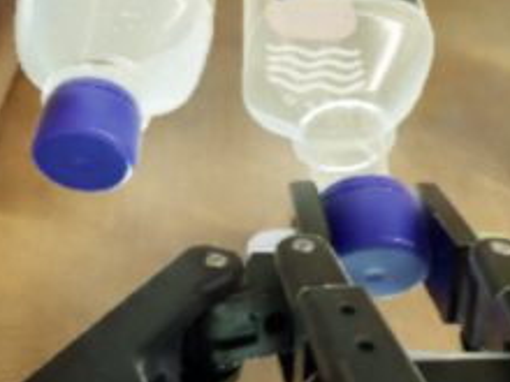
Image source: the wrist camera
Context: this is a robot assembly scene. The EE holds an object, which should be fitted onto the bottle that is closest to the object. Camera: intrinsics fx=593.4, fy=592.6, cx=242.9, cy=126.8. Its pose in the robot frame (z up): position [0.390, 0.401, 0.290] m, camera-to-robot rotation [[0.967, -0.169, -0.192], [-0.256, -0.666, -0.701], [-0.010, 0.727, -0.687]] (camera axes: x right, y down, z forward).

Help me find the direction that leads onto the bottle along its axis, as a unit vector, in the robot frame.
[0.00, 0.00, -1.00]
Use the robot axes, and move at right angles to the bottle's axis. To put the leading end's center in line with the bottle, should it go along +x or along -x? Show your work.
Move right ≈ -2.8 mm, along [1.00, -0.03, 0.00]
Move to the far side ≈ 6.7 mm, along [-0.03, -1.00, 0.00]
x: -2.8 × 1.0 + 6.7 × -0.03 = -3.0 mm
=> -x
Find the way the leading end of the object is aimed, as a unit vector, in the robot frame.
[0.00, -0.02, -1.00]
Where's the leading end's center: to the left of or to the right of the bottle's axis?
Right
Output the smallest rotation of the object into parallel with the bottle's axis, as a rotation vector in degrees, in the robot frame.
[1, 0, 0]
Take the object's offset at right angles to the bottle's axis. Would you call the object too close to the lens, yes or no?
Yes
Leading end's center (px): (363, 205)
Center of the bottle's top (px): (350, 183)
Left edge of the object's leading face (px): (312, 211)
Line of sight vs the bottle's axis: 53°
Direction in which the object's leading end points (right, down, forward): [0.02, -0.71, 0.70]
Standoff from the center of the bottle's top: 13.3 mm
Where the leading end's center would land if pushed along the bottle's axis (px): (357, 168)
